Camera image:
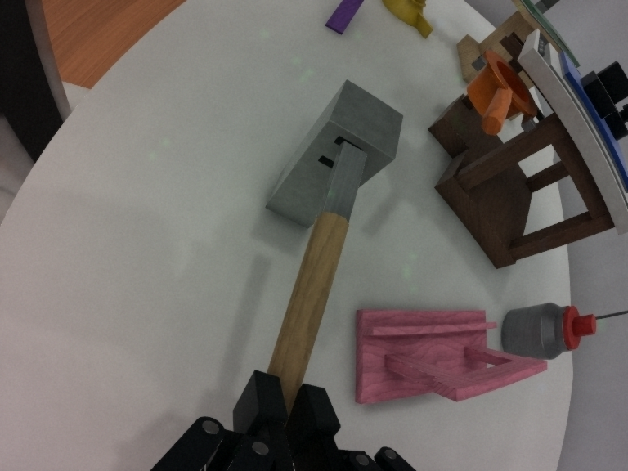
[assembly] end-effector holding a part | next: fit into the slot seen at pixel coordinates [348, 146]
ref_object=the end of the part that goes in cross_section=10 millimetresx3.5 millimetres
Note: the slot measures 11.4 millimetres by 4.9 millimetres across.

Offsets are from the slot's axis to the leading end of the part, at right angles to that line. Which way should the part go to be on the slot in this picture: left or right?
left
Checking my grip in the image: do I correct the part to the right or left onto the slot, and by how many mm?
Left, 2.2 mm
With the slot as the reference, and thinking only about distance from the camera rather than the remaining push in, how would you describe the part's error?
Closer to the camera than the target
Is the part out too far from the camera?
No
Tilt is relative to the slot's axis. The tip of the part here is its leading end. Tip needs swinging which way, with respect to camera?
Away from the camera.
